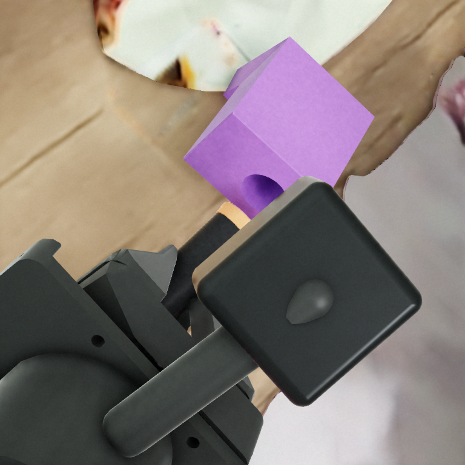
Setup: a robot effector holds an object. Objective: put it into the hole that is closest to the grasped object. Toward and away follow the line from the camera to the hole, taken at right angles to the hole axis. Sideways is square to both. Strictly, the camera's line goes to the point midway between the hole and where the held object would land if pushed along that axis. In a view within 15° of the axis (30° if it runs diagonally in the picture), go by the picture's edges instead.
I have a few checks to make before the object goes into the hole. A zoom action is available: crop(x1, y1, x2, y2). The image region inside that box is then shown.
crop(140, 150, 350, 360)
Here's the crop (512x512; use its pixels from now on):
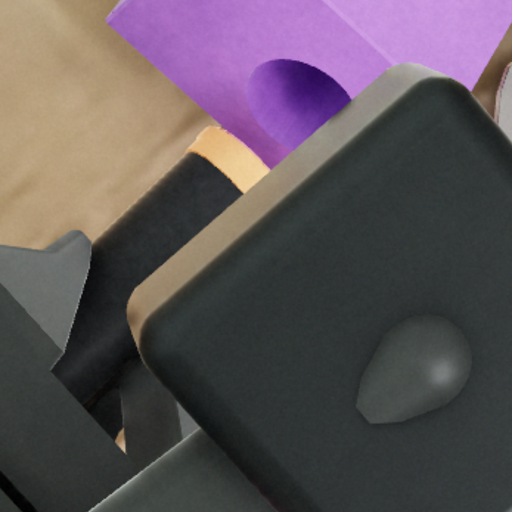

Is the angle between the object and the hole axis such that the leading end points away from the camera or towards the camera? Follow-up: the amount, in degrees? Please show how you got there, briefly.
If it were straight, the object would be seen about 50° from end-on
It's seen about 76° from end-on
Its tail end leans 76 - 50 = 26° away from the camera, so its leading end points towards the camera
=> towards, 26°

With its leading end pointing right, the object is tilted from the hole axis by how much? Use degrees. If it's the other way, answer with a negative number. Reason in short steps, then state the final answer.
Leading end at (249, 168)
30 mm back along its center line: (116, 295)
If it were straight, that would be at (166, 293)
The difference has a component of 41.9 px left
At about 6.46 px/mm, that's 41.9 / 6.46 = 6.5 mm
Its tail end leans asin(6.5 / 30) = 13° that way, so its leading end points right
=> 13

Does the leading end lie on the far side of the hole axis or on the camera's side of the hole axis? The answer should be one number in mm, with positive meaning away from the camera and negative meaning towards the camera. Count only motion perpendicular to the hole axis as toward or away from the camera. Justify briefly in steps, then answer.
Leading end at (249, 168), hole at (302, 108)
Gap along the axis ≈ 5.6 mm
Pushed straight in, it lands at (264, 146)
Its miss has a component of 51.7 px away from the camera
Scale that way ≈ 4.16 px/mm
Offset = 51.7 / 4.16 = 12.4 mm
=> 12.4
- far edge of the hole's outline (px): (279, 143)
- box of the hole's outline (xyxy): [245, 59, 359, 156]
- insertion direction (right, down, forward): [0.43, -0.64, 0.63]
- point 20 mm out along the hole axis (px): (248, 190)
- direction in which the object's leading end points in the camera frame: [0.70, -0.67, 0.23]
